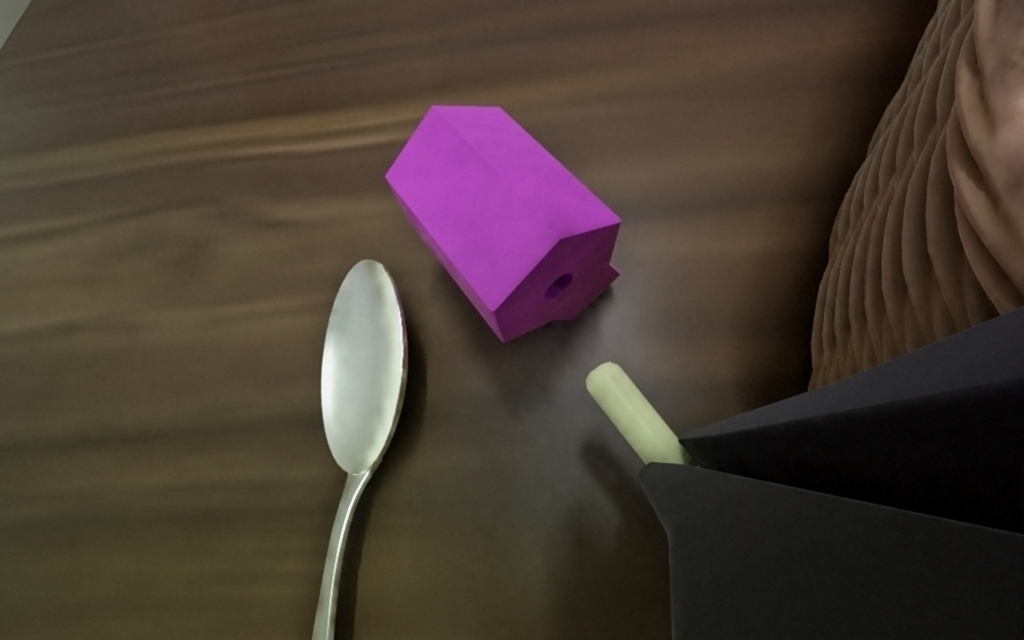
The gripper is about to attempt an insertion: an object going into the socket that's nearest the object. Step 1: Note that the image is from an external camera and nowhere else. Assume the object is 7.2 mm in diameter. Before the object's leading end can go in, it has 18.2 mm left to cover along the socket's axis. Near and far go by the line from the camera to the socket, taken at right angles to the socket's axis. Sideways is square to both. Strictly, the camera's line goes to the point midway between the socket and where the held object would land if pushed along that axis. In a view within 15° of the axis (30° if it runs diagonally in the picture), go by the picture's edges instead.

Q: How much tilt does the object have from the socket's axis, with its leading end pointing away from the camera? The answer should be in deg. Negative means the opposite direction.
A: -5
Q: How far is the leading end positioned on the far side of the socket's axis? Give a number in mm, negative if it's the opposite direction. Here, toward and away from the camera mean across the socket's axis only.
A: -3.1
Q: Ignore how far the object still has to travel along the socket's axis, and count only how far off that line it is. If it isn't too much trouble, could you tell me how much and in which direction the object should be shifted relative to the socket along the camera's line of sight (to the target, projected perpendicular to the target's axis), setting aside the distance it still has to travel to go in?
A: 3.1 mm away from the camera
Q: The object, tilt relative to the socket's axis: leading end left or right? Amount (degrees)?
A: 2° right
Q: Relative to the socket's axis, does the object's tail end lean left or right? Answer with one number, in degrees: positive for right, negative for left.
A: -2
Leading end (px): (595, 368)
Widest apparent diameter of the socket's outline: 39 px
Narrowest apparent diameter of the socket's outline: 13 px
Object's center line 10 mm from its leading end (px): (631, 413)
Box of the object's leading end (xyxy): [581, 357, 610, 379]
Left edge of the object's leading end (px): (581, 379)
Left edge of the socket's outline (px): (544, 299)
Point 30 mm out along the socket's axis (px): (662, 402)
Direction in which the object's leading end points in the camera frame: [-0.58, -0.77, 0.27]
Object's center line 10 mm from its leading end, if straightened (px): (633, 412)
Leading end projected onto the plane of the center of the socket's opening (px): (536, 299)
